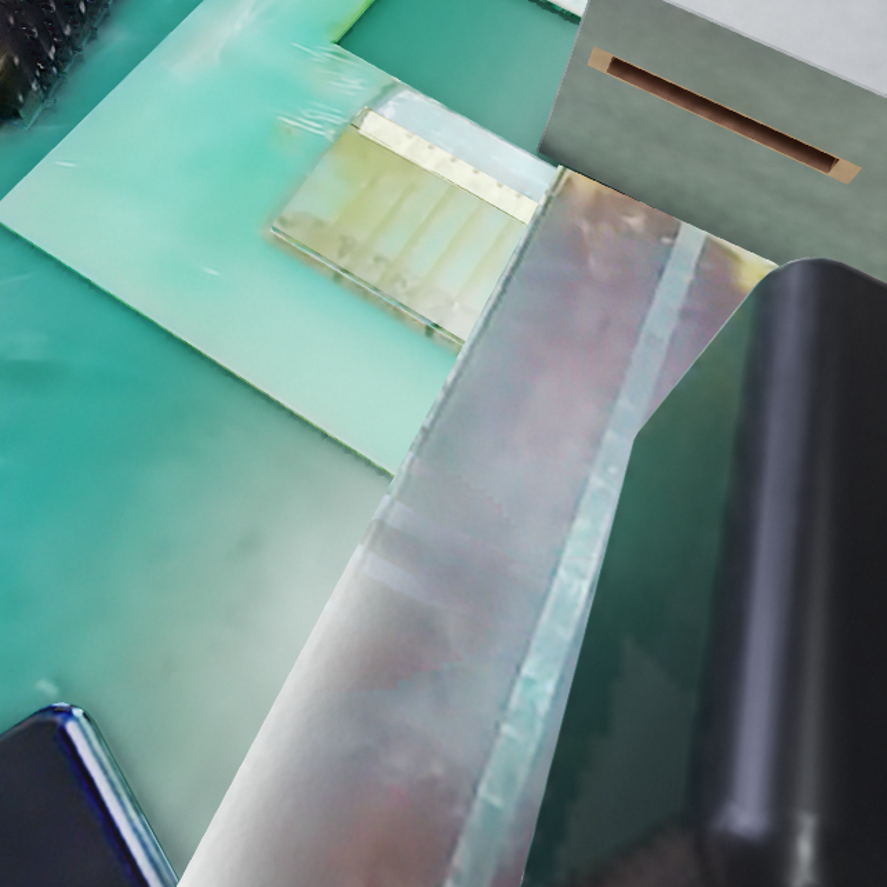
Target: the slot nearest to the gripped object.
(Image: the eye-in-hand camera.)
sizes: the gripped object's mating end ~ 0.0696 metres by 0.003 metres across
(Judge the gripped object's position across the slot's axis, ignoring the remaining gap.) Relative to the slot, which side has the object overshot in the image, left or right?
Right
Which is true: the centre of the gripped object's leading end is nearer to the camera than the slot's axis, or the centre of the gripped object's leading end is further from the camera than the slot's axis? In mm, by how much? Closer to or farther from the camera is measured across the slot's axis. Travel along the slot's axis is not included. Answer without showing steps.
6.4 mm nearer
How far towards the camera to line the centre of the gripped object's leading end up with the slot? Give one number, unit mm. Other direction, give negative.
-6.4
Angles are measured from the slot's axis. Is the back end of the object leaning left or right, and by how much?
Right, 4°
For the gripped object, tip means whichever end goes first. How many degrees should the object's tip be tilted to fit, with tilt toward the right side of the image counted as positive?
4°
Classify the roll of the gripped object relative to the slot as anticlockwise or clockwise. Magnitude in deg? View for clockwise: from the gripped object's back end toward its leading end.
3° clockwise
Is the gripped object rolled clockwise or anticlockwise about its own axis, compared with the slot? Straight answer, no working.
Clockwise
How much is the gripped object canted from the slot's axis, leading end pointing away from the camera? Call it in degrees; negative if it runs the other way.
+11
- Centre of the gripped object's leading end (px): [672, 219]
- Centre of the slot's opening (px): [718, 114]
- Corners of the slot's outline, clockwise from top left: [612, 56], [839, 159], [827, 173], [606, 72]
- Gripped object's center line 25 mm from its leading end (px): [649, 277]
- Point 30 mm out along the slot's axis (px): [681, 182]
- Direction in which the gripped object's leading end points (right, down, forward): [0.43, -0.71, 0.55]
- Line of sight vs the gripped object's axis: 39°
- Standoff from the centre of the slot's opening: 48.9 mm
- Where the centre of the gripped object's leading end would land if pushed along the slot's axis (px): [734, 102]
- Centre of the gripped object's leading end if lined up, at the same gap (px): [656, 228]
